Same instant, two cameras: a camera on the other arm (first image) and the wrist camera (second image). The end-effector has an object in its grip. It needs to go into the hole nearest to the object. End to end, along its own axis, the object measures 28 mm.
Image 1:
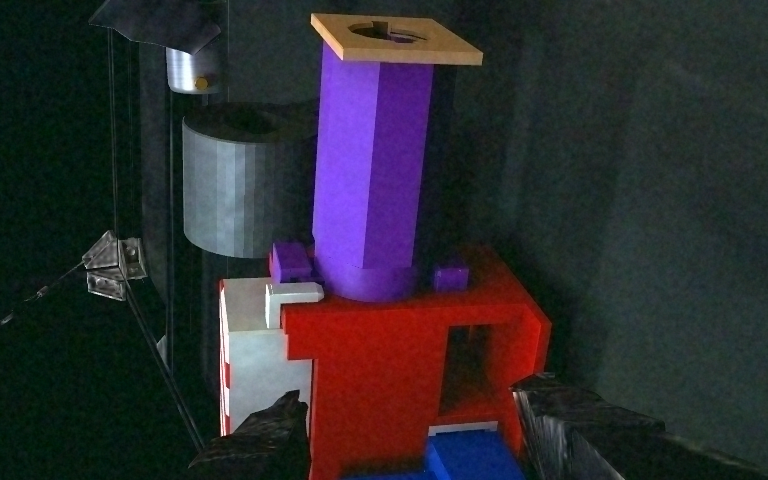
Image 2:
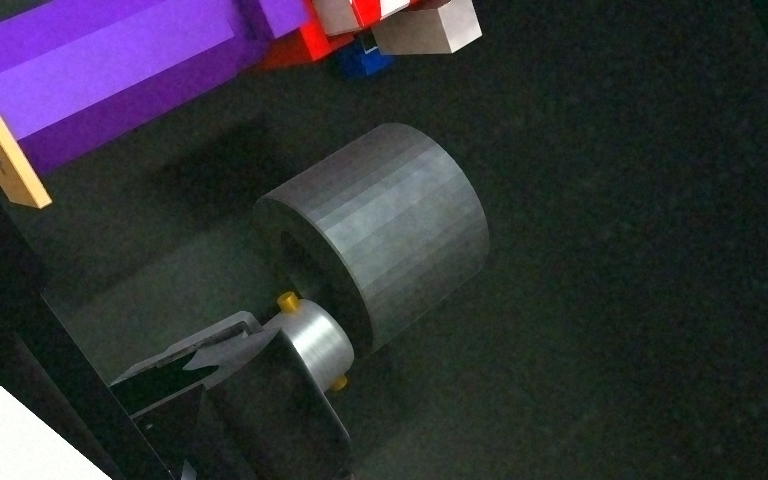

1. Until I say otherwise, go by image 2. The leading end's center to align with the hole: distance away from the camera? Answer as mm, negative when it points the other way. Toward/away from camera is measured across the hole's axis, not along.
14
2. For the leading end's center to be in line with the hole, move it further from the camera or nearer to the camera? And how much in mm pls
further, 14 mm
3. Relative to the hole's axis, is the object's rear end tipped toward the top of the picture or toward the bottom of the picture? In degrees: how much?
down, 5°
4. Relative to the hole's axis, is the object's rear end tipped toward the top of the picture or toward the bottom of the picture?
down
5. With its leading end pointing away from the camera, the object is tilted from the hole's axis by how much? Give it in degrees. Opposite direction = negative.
0
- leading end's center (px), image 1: (199, 89)
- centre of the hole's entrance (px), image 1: (254, 120)
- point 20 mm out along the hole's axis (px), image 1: (256, 60)
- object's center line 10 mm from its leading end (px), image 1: (197, 58)
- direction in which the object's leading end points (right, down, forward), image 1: [-0.03, 0.93, 0.36]
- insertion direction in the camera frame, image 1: [-0.08, 0.91, 0.41]
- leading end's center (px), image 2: (325, 330)
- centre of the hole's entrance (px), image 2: (309, 280)
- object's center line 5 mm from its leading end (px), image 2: (309, 344)
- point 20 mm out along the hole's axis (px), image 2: (242, 326)
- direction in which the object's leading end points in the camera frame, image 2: [0.68, -0.57, 0.46]
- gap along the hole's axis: 9 mm
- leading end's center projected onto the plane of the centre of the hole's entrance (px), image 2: (356, 308)
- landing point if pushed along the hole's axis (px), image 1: (199, 115)
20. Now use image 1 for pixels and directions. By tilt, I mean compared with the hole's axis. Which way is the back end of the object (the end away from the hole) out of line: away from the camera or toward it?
Away from the camera
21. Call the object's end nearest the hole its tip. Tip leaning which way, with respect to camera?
Toward the camera.
